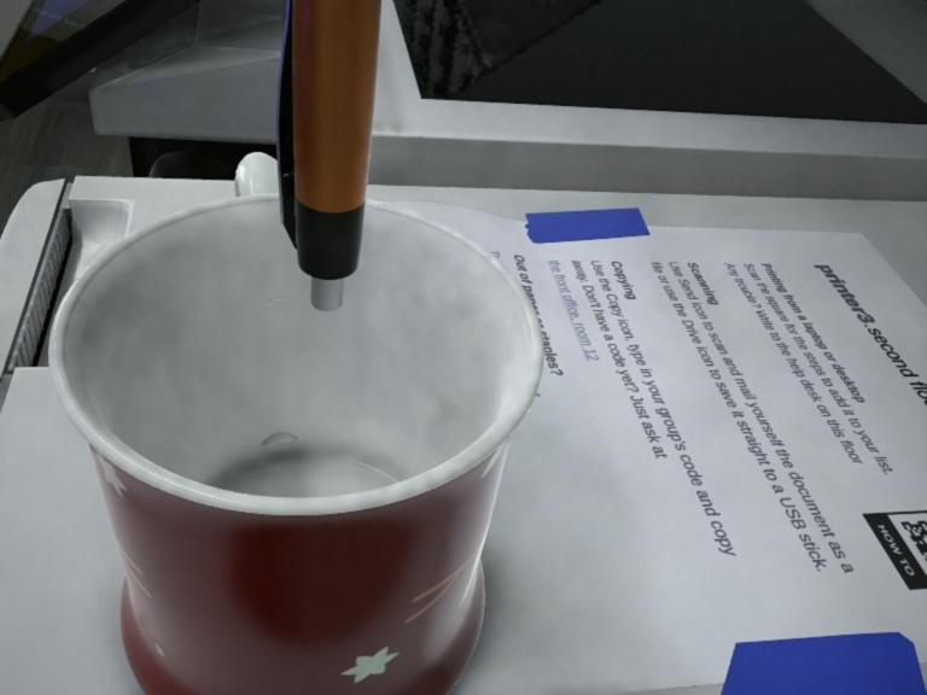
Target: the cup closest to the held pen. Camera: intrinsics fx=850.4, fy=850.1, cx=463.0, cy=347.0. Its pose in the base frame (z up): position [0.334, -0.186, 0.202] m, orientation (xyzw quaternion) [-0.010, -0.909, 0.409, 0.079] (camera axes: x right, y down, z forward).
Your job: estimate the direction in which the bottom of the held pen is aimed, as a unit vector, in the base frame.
[0.00, -0.01, -1.00]

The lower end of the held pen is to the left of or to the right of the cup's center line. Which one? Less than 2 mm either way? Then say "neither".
Right

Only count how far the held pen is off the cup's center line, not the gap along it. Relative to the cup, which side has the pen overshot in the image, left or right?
Right

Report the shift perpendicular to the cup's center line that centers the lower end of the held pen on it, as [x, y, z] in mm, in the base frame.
[3.9, -3.9, 0.0]

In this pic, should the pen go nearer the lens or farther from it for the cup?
Farther

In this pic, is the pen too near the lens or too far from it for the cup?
Too near

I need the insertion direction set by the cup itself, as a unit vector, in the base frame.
[0.00, 0.00, -1.00]
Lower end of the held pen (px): (326, 302)
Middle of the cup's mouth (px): (305, 319)
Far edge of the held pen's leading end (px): (326, 292)
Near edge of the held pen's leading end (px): (326, 313)
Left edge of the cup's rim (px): (66, 310)
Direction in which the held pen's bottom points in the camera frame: [-0.13, 0.74, 0.66]
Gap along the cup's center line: 7.5 mm
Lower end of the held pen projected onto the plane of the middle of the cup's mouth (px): (325, 333)
